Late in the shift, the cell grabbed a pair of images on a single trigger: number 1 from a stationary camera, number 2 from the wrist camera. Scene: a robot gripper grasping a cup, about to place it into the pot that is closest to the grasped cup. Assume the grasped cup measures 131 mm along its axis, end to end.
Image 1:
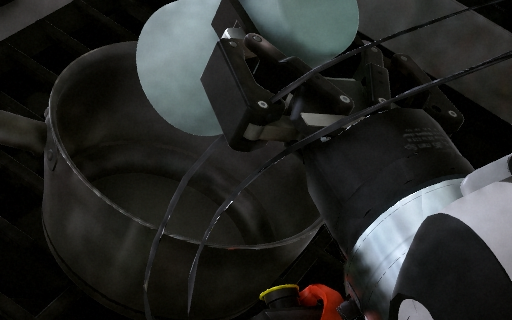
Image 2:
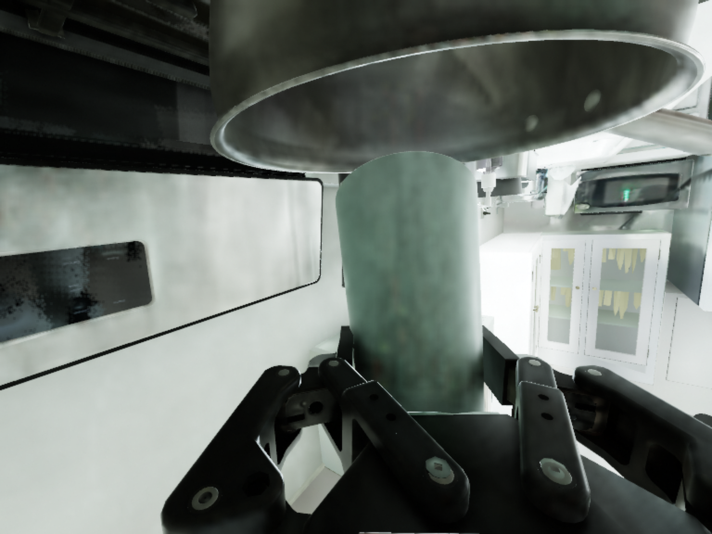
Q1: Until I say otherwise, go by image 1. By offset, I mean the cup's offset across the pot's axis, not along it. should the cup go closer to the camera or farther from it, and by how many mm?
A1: closer to the camera, 27 mm
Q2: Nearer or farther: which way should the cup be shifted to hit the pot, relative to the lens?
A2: Nearer
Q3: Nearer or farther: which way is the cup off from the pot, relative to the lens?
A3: Farther
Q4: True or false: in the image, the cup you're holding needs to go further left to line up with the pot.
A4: False
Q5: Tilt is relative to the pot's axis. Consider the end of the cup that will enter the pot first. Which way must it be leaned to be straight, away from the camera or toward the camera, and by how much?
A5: Toward the camera, 28°
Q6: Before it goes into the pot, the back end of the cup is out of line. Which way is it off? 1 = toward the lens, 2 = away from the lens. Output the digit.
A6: 1
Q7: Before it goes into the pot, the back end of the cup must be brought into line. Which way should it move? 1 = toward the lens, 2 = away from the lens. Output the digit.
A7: 2
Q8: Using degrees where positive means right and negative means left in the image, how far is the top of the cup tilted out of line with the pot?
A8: 23°
